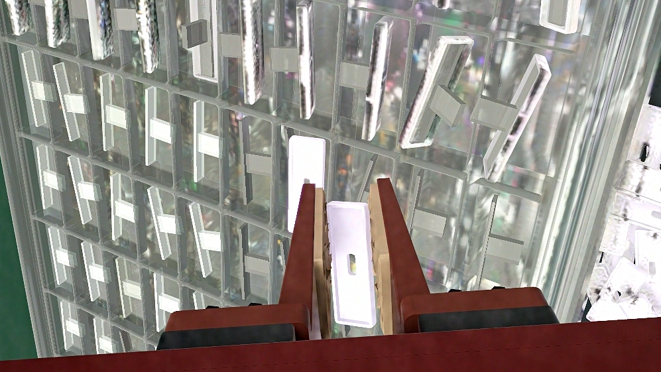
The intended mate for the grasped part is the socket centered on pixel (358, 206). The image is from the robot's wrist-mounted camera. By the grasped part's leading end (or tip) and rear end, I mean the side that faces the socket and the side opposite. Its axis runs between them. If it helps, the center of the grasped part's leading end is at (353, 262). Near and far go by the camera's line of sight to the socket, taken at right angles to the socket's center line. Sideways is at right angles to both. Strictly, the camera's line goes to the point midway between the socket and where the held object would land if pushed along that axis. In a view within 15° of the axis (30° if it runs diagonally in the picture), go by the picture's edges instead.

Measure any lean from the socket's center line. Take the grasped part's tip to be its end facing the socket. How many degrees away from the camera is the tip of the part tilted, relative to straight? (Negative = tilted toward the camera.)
10°

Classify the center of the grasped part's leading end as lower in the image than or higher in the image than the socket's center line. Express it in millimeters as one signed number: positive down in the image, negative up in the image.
+12

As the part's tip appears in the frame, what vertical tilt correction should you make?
Tip tilted up

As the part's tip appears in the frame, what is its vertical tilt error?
Tip tilted down

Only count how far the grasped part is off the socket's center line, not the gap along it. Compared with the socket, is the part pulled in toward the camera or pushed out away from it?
Pulled in

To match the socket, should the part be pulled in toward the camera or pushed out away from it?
Pushed out

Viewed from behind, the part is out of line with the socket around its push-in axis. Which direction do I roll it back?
Clockwise

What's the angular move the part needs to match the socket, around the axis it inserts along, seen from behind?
14 degrees clockwise

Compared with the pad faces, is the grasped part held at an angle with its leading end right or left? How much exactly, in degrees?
26 degrees right
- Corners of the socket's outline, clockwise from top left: (334, 141), (394, 159), (381, 268), (327, 247)
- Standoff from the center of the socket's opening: 33 mm
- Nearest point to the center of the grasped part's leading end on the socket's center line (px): (306, 252)
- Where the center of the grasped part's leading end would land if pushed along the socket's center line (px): (402, 213)
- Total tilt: 10 degrees
